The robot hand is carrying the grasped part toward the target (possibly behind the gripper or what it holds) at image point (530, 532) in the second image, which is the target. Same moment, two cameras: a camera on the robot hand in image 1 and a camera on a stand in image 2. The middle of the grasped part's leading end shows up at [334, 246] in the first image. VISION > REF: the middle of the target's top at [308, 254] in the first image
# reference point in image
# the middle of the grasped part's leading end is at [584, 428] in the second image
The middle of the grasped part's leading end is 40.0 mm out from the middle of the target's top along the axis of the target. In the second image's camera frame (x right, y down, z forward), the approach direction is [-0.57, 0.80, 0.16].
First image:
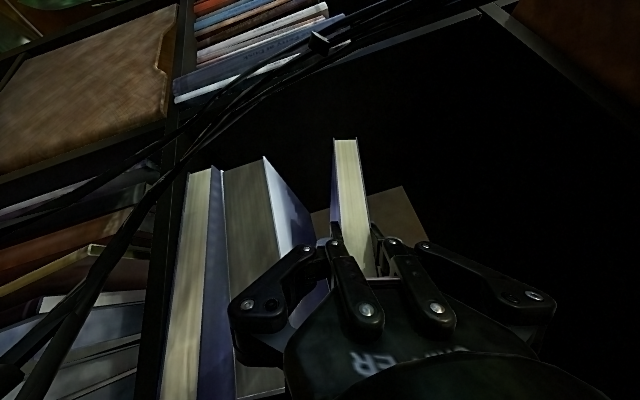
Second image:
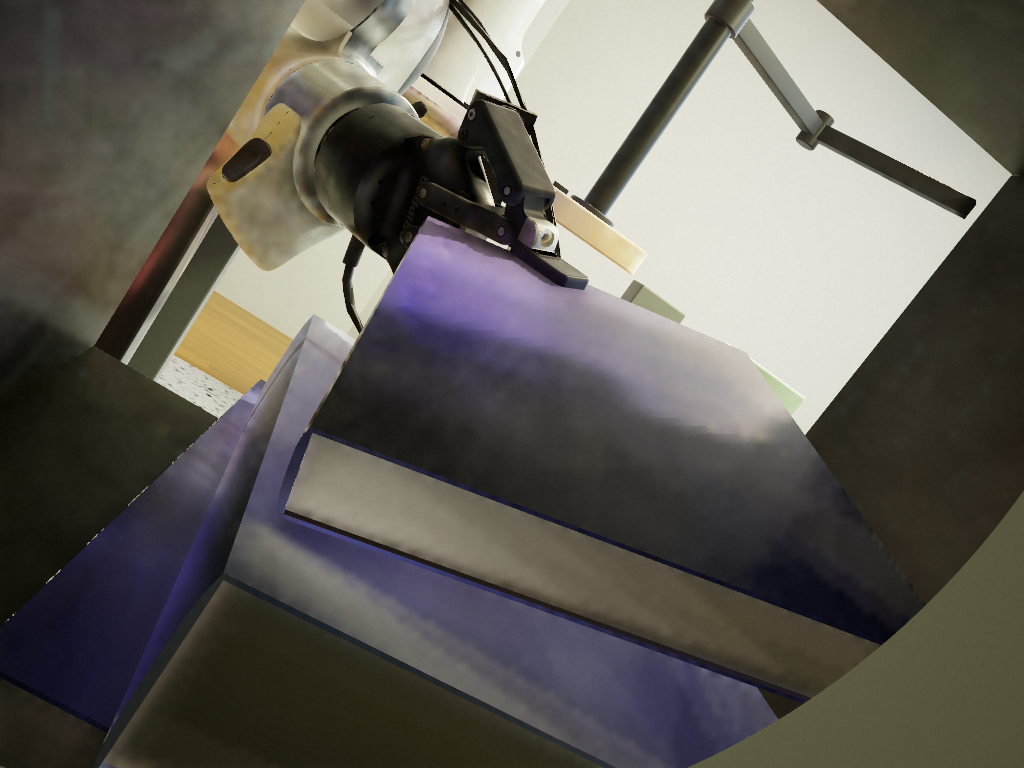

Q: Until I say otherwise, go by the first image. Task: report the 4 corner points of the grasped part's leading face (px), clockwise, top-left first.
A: [333, 134], [348, 339], [334, 312], [329, 219]
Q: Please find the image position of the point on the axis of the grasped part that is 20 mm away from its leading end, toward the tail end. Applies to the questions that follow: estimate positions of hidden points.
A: [348, 245]
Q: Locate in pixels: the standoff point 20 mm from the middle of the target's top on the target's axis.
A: [321, 250]
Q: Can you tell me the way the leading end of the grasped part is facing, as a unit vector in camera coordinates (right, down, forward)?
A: [-1.00, 0.03, 0.02]
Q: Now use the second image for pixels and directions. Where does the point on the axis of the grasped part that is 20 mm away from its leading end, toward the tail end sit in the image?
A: [608, 382]
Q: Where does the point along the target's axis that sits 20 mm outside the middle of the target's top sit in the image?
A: [563, 489]
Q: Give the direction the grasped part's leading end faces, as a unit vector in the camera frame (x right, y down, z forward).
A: [-0.39, 0.85, 0.35]
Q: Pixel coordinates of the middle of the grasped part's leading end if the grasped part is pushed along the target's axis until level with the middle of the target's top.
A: [522, 512]
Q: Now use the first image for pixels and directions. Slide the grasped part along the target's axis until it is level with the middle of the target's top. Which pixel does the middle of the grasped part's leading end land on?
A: [306, 254]
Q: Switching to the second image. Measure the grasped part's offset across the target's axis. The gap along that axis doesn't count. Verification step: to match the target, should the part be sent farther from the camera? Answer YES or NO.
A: NO
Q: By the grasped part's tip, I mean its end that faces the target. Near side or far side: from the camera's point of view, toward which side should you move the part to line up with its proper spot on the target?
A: Near side
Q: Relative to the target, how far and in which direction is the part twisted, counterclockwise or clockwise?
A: It's twisted 6° clockwise.
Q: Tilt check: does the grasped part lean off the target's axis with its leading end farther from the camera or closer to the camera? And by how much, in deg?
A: farther, 13°
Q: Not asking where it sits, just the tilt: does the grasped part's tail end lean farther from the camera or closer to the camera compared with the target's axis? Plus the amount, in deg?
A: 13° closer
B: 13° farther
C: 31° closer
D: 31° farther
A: A
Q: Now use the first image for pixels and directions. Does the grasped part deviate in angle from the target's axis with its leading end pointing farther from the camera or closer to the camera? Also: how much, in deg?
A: closer, 7°
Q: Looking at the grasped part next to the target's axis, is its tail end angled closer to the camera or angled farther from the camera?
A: farther
